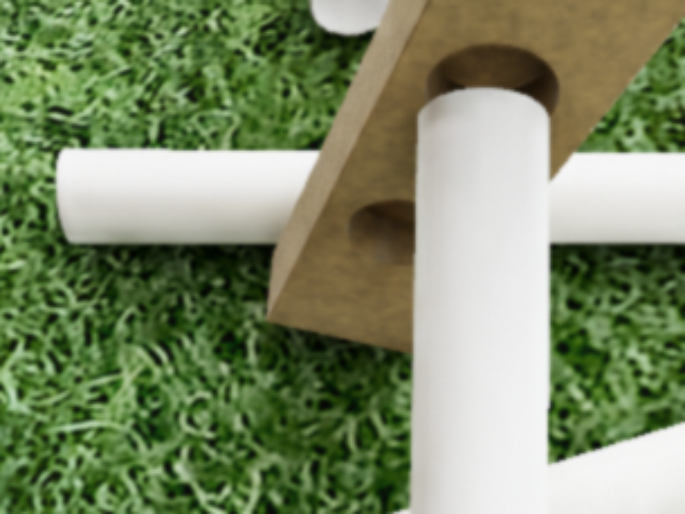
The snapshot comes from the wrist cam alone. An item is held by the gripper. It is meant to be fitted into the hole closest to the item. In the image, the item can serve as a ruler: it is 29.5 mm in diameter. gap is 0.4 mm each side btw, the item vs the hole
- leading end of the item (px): (483, 120)
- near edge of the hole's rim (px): (493, 43)
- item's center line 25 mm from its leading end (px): (482, 225)
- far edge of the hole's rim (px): (490, 140)
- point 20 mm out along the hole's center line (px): (490, 167)
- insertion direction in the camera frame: [0.03, -0.93, 0.37]
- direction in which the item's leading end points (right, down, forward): [0.02, -0.99, 0.14]
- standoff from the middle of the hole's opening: 4 mm
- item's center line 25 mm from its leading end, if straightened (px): (480, 212)
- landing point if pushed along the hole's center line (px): (483, 105)

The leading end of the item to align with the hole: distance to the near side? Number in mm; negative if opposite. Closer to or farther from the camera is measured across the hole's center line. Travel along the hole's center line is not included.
3

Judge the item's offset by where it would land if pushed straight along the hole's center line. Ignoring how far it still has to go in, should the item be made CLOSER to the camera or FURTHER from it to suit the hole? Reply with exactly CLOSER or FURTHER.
CLOSER

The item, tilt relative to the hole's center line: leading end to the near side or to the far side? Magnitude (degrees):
near side, 14°

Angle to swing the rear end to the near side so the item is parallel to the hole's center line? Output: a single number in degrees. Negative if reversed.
14
